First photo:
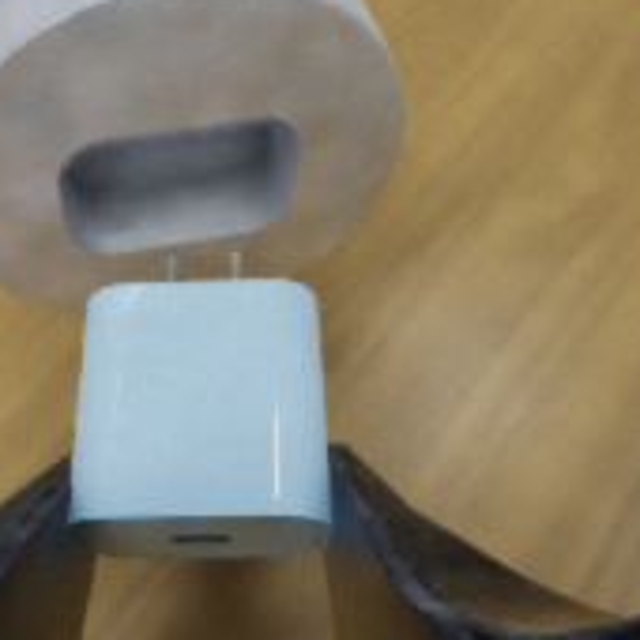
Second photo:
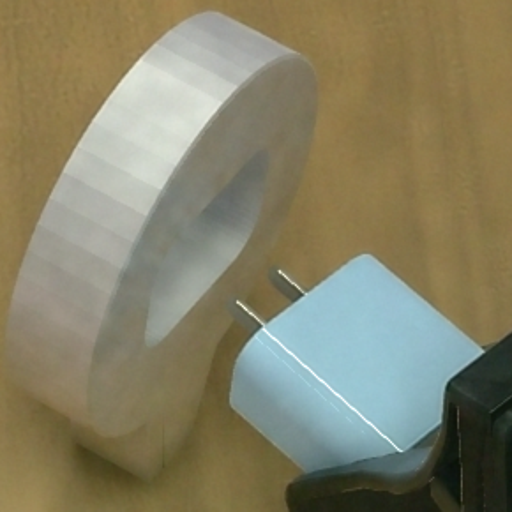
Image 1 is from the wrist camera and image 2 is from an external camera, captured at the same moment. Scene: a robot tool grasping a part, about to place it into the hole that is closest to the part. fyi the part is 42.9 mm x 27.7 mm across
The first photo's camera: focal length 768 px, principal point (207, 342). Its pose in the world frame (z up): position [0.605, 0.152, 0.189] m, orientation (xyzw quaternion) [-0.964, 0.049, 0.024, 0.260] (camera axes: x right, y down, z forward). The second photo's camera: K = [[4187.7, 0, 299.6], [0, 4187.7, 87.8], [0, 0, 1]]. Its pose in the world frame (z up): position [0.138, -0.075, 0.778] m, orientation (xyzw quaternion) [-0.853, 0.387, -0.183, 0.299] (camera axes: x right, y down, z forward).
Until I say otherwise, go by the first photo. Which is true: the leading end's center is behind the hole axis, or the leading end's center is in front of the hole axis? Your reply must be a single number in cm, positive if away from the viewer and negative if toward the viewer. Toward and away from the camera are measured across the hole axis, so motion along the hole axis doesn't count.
0.77
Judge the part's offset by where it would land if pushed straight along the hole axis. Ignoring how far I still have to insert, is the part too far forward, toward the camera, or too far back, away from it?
It's too far back.
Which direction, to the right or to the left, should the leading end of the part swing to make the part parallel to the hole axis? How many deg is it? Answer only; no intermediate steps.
13° left
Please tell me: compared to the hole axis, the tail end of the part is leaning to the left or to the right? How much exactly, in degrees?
13° left
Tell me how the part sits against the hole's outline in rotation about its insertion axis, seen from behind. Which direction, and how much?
Counterclockwise, 6 degrees
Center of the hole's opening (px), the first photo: (182, 191)
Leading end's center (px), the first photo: (204, 251)
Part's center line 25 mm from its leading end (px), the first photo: (203, 361)
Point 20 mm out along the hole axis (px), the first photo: (203, 269)
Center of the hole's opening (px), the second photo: (207, 247)
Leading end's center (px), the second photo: (249, 285)
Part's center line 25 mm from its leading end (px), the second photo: (330, 356)
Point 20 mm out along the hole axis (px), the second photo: (286, 289)
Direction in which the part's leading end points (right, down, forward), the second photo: [-0.71, -0.59, 0.40]
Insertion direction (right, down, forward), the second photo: [-0.85, -0.44, 0.29]
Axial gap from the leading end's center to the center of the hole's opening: 1.02 cm
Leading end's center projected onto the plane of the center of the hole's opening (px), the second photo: (209, 264)
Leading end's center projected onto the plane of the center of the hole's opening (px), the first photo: (194, 213)
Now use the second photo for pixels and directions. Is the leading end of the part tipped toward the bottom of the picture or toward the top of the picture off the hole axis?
Up
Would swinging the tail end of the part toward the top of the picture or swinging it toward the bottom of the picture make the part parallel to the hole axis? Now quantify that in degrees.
12° up
